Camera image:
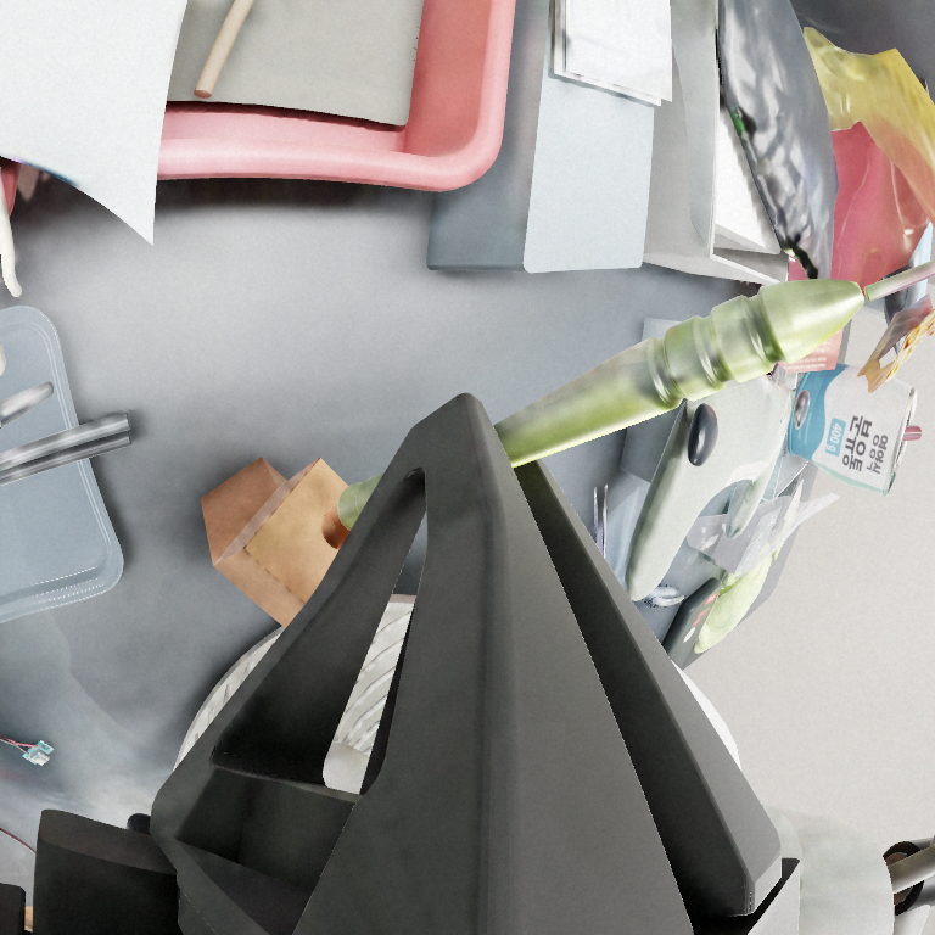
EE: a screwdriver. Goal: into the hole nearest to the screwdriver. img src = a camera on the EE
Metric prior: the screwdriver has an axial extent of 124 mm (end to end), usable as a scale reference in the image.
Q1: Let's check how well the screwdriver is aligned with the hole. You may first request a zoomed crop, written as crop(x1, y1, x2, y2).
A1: crop(270, 460, 400, 590)
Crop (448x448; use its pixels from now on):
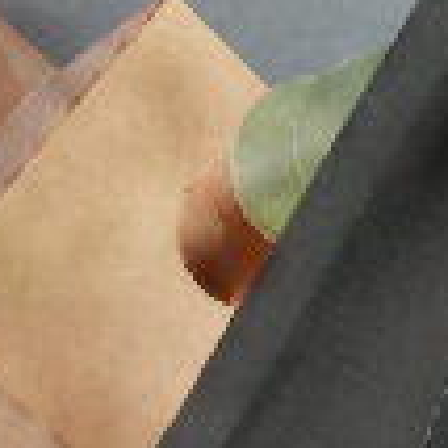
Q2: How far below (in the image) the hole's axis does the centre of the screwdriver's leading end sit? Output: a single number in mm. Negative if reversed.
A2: -2.3
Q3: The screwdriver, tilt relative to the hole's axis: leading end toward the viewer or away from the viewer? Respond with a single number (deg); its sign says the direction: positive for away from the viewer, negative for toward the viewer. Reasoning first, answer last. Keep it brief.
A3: Leading end at (292, 173)
10 mm back along its center line: (378, 134)
If it were straight, that would be at (376, 134)
The difference has a component of 2.2 px away from the viewer
At about 13.53 px/mm, that's 2.2 / 13.53 = 0.2 mm
Its tail end leans asin(0.2 / 10) = 1° that way, so its leading end points toward the viewer
Final answer: -1
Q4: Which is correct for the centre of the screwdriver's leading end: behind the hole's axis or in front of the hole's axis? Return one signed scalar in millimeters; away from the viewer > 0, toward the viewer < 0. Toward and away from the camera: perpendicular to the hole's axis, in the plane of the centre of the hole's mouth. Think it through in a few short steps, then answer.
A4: Leading end at (292, 173), hole at (246, 230)
Gap along the axis ≈ 15.0 mm
Pushed straight in, it lands at (189, 220)
Its miss has a component of 48.0 px toward the viewer
Scale that way ≈ 11.89 px/mm
Offset = 48.0 / 11.89 = 4.0 mm
Final answer: -4.0
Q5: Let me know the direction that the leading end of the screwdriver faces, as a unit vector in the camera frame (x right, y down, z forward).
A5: [-0.69, 0.29, 0.66]
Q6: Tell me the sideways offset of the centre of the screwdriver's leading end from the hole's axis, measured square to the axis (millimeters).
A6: 4.6 mm
